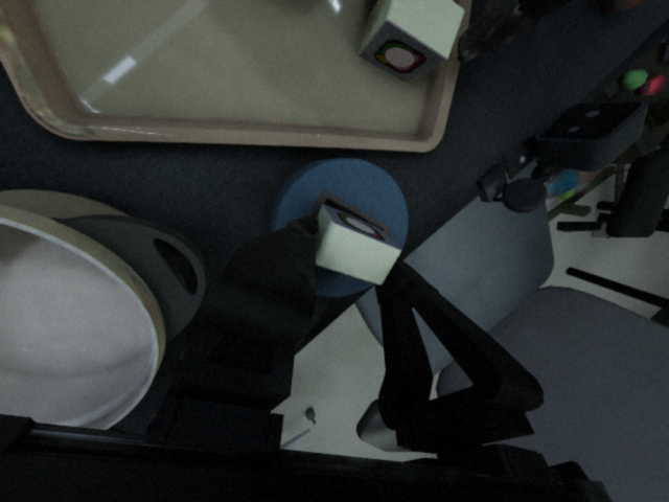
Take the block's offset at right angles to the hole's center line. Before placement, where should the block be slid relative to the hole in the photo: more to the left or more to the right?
It should be slid more to the right.
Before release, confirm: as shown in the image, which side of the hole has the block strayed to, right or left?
Left
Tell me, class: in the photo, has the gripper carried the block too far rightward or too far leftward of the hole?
It has carried it too far leftward.
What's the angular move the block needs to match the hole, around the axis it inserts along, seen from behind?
5 degrees clockwise
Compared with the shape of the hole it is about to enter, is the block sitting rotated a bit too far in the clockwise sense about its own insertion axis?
No
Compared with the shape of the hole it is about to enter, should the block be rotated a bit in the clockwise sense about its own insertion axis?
Yes
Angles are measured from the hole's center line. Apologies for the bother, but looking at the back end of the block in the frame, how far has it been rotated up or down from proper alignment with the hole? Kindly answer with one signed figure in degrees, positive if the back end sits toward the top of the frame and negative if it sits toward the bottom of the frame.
-3°
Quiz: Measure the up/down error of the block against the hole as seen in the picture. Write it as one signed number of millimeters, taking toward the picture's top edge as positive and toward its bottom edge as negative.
+2.8 mm
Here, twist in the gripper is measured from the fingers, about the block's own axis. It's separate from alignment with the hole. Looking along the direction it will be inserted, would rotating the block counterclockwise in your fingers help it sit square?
No
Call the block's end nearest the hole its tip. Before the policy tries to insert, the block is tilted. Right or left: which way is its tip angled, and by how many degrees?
Right, 9 degrees
